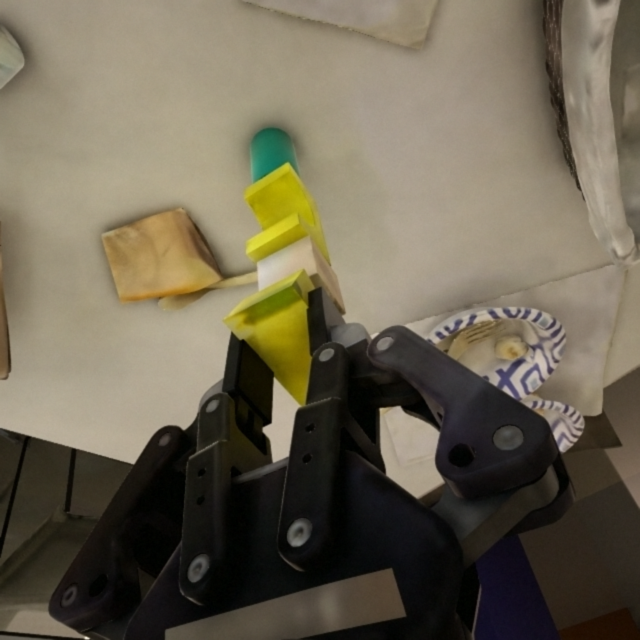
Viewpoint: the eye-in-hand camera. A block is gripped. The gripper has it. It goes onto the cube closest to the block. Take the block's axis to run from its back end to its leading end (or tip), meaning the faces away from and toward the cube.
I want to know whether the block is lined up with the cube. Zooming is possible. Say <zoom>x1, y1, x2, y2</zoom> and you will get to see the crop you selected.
<zoom>200, 260, 400, 460</zoom>
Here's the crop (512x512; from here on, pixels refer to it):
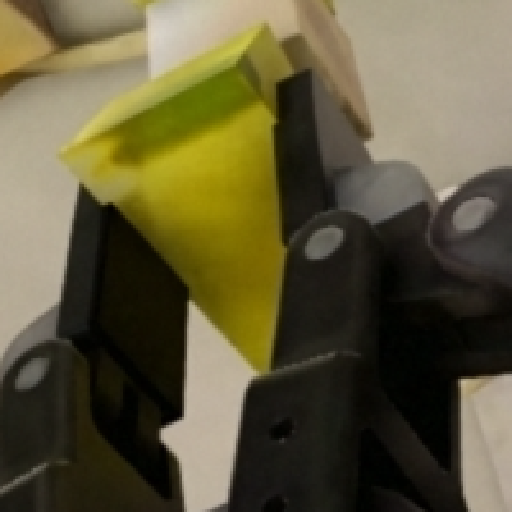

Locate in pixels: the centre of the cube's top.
(266, 123)

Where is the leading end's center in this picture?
(277, 221)

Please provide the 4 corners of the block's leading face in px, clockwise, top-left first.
(111, 101), (267, 20), (439, 338), (287, 403)

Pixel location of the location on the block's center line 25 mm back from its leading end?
(253, 281)

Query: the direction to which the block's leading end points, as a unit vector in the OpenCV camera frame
[0.12, -0.30, 0.95]

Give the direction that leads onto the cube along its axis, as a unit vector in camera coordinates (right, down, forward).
[-0.13, -0.68, 0.72]

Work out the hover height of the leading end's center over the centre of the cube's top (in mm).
16.6 mm

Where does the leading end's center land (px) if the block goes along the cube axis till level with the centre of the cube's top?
(267, 152)

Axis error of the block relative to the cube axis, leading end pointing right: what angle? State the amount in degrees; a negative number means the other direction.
11

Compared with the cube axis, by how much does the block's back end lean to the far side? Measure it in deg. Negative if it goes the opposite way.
-27

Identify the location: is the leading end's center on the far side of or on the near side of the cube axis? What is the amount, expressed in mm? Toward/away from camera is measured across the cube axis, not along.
Far side, 6.7 mm
